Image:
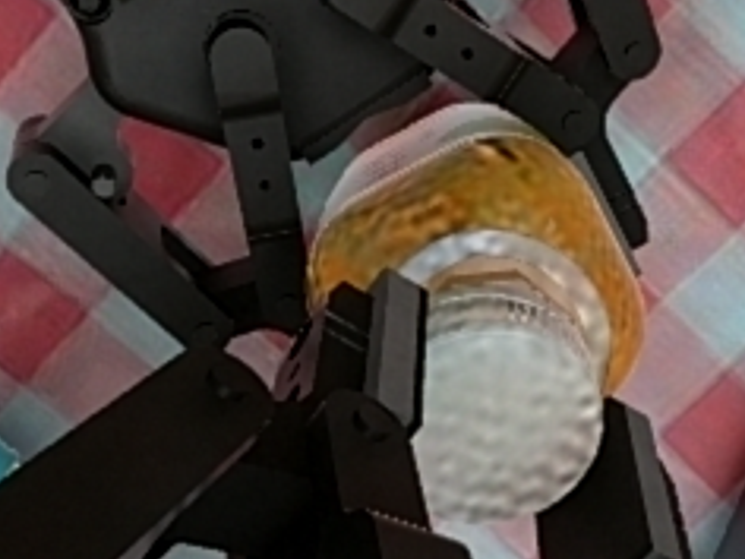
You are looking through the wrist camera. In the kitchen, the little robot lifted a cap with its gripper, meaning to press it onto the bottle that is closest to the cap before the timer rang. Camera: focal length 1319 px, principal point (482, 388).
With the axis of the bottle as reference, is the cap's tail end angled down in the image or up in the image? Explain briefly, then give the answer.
Leading end at (478, 386)
10 mm back along its center line: (483, 419)
If it were straight, that would be at (482, 403)
The difference has a component of 16.3 px down in the image
At about 6.46 px/mm, that's 16.3 / 6.46 = 2.5 mm
Its tail end leans asin(2.5 / 10) = 14° that way, so its leading end points up in the image
Final answer: Down
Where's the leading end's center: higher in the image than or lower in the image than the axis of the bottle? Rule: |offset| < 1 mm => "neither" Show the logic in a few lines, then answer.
Leading end at (478, 386), bottle at (494, 367)
Gap along the axis ≈ 10.3 mm
Pushed straight on, it lands at (475, 370)
Its miss has a component of 1.9 px down in the image
Scale that way ≈ 5.94 px/mm
Offset = 1.9 / 5.94 = 0.3 mm
Final answer: neither
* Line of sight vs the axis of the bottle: 15°
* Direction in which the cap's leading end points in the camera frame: [-0.08, -0.50, 0.87]
